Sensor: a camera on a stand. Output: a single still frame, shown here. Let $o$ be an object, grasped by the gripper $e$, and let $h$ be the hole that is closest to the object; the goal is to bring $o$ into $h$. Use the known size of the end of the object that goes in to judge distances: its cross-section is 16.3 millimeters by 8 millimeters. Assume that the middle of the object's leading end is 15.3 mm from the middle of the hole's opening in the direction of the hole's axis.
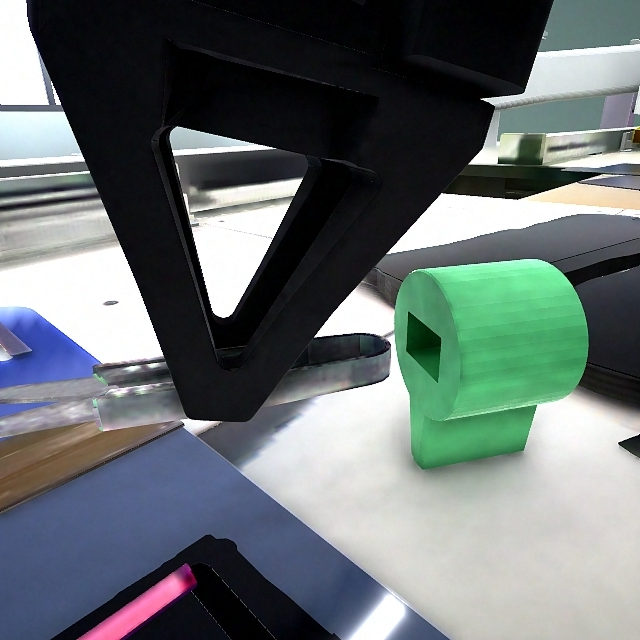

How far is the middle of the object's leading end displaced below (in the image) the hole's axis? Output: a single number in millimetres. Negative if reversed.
1.2
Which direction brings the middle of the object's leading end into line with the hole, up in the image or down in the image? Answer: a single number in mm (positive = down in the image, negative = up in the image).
-1.2
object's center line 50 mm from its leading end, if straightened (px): (194, 379)
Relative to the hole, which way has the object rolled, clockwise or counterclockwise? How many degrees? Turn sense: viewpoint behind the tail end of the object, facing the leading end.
0°
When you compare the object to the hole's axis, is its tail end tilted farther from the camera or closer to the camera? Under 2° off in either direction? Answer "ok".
ok
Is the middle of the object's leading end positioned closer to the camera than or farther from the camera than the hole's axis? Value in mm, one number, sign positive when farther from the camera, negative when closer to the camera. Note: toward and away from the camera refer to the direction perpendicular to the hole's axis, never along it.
-12.5
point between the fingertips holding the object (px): (216, 394)
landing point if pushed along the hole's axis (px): (441, 346)
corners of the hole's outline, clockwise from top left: (408, 310), (441, 338), (438, 383), (406, 351)
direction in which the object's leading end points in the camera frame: [0.97, -0.12, 0.21]
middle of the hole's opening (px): (422, 345)
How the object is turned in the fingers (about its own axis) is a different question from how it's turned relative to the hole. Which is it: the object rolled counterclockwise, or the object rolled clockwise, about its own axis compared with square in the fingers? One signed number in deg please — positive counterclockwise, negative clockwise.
1
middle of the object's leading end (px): (389, 353)
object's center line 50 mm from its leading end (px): (195, 380)
